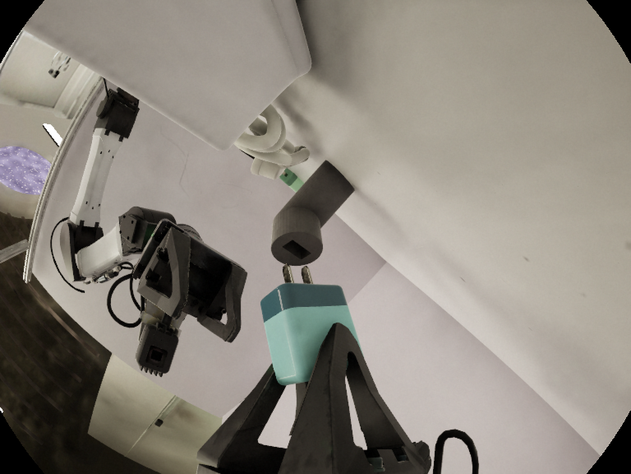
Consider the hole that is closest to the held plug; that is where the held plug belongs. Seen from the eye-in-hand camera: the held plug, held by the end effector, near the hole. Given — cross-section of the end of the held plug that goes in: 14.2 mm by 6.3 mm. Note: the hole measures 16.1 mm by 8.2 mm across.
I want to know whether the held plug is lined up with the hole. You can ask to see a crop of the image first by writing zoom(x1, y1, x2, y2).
zoom(250, 220, 410, 380)
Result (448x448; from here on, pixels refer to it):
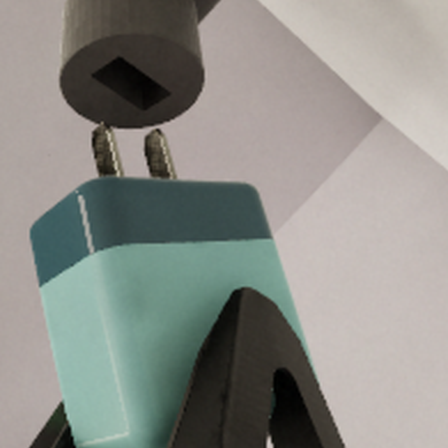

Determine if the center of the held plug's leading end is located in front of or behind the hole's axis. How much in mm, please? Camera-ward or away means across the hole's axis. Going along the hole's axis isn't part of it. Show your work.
Leading end at (126, 129), hole at (132, 84)
Gap along the axis ≈ 9.7 mm
Pushed straight in, it lands at (125, 92)
Its miss has a component of 7.8 px away from the viewer
Scale that way ≈ 3.17 px/mm
Offset = 7.8 / 3.17 = 2.5 mm
Final answer: behind, 2.5 mm

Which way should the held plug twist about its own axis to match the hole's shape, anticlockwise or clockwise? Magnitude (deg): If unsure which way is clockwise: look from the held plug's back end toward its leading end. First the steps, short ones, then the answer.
Across its leading end, its midline runs from (96, 126) to (154, 132)
Matched to the hole, that would run from (102, 122) to (149, 136)
So it's rolled about 14° anticlockwise
Final answer: clockwise, 14°

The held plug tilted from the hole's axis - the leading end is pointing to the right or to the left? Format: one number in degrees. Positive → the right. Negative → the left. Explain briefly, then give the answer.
Leading end at (126, 129)
30 mm back along its center line: (162, 273)
If it were straight, that would be at (132, 265)
The difference has a component of 30.8 px to the right
At about 5.62 px/mm, that's 30.8 / 5.62 = 5.5 mm
Its back end leans asin(5.5 / 30) = 11° that way, so its leading end points to the left
Final answer: -11

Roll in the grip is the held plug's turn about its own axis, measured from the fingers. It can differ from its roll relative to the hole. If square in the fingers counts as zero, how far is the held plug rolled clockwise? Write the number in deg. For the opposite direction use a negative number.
-13

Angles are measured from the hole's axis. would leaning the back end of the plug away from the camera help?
no

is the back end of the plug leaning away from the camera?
yes
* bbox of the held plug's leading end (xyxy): [90, 120, 162, 138]
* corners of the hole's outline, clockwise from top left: (90, 75), (119, 55), (172, 93), (143, 111)
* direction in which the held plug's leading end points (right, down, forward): [-0.25, -0.83, 0.50]
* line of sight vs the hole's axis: 49°
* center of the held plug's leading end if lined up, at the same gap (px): (133, 121)
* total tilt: 16°
